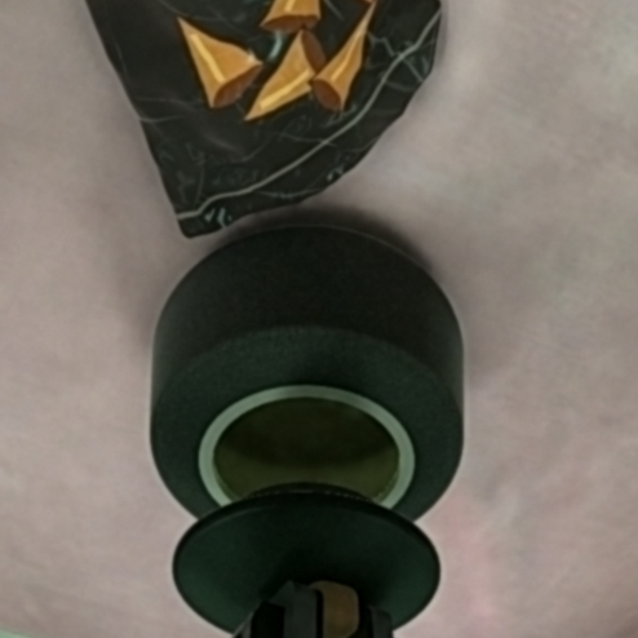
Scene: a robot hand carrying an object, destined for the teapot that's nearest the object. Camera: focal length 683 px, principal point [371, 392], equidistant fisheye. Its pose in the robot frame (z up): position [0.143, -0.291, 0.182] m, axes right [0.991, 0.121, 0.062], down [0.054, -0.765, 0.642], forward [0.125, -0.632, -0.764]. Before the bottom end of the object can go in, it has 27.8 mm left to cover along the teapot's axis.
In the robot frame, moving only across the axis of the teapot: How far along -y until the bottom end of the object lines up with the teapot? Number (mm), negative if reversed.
5
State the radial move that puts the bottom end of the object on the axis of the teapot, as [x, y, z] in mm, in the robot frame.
[0.1, -5.1, 0.0]
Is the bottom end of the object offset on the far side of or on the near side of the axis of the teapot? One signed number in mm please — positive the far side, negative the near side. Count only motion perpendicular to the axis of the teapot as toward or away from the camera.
-5
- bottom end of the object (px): [306, 540]
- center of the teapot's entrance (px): [306, 469]
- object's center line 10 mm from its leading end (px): [306, 575]
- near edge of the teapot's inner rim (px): [307, 396]
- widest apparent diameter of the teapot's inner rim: 188 px
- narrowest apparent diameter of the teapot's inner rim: 131 px
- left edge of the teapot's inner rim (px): [212, 467]
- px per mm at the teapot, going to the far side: 2.6
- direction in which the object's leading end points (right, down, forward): [-0.05, -0.65, 0.76]
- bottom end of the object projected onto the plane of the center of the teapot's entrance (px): [307, 456]
